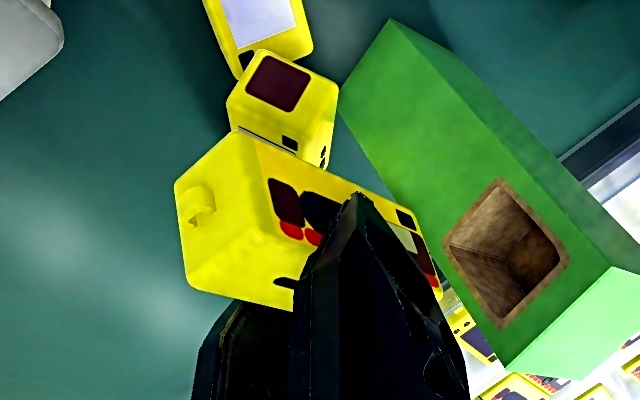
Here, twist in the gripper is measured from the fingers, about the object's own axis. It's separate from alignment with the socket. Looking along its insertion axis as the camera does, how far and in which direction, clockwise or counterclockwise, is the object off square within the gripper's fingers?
It's 3° counterclockwise off square in the fingers.
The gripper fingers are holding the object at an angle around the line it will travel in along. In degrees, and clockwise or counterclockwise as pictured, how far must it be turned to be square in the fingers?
3 degrees, clockwise
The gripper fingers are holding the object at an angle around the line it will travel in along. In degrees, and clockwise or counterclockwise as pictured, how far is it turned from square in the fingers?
3 degrees, counterclockwise
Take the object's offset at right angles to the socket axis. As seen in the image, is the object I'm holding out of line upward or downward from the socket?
downward
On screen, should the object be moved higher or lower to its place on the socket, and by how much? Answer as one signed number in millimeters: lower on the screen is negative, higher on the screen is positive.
+11.9 mm
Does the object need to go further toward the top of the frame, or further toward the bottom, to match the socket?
Further toward the top
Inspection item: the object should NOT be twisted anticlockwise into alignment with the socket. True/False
False
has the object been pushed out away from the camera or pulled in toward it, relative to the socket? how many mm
pushed out away from the camera, 11.5 mm
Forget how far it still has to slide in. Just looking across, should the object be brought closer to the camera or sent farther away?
closer
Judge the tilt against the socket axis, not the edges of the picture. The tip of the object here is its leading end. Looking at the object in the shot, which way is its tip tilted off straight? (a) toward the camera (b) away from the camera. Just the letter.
b
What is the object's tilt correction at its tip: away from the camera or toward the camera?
The tip needs 7° toward the camera.
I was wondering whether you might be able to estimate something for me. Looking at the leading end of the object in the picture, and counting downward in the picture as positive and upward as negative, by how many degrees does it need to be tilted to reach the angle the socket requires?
-4°
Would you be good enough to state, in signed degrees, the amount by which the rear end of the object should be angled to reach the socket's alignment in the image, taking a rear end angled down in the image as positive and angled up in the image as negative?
+4°
